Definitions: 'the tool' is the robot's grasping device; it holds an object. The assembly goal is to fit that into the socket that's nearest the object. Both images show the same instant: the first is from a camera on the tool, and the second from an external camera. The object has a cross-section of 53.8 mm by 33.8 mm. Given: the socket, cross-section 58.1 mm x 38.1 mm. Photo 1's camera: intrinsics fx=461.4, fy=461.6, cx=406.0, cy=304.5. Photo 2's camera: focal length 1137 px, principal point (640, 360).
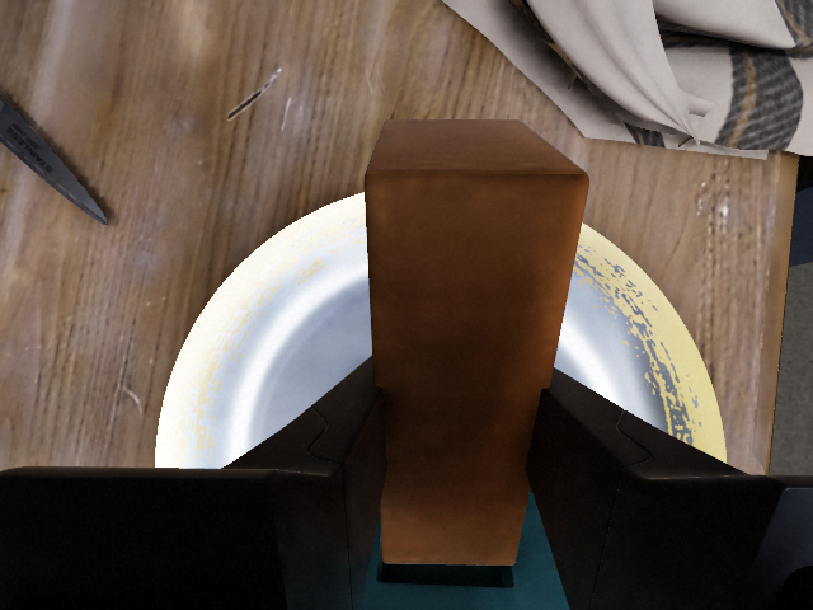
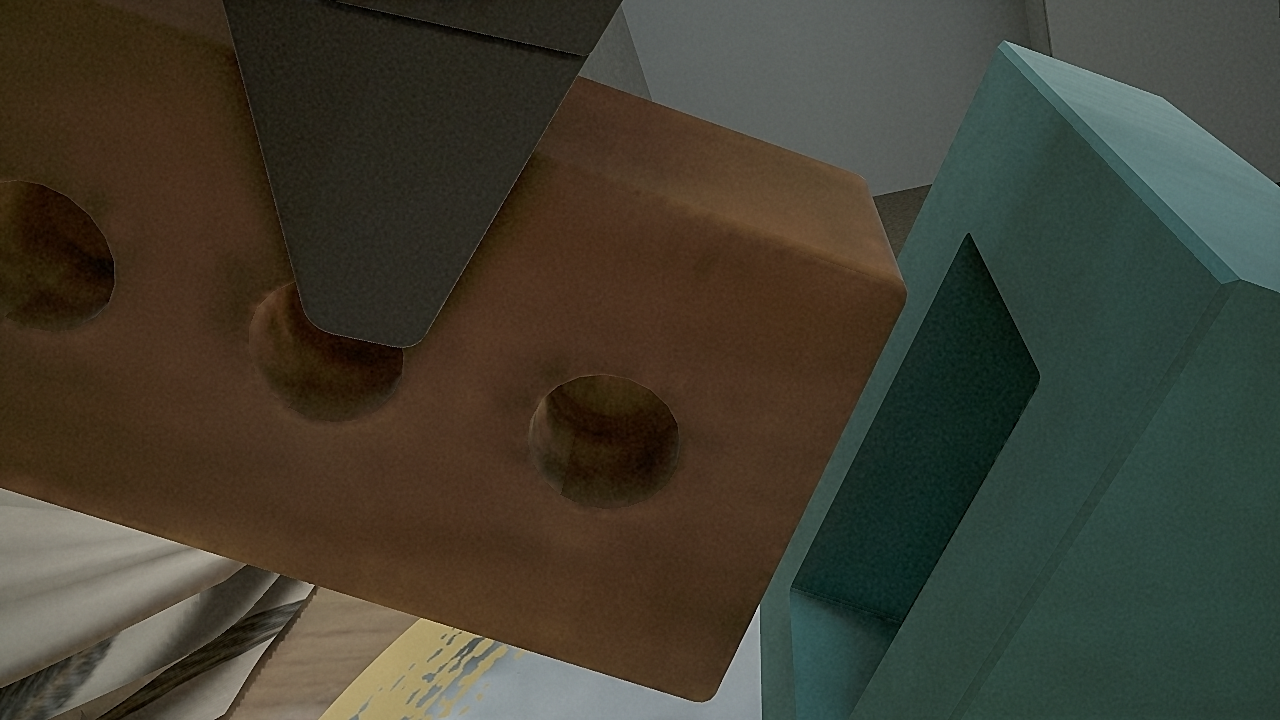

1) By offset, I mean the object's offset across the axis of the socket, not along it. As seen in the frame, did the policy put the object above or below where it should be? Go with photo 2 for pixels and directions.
Above
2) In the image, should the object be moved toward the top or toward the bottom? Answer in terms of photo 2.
Bottom
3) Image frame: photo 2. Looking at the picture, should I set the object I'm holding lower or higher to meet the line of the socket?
lower
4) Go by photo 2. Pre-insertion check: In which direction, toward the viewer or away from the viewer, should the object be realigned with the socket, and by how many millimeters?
Away from the viewer, 3 mm
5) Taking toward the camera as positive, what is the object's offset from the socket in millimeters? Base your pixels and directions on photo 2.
3 mm
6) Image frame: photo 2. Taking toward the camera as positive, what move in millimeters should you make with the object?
-3 mm
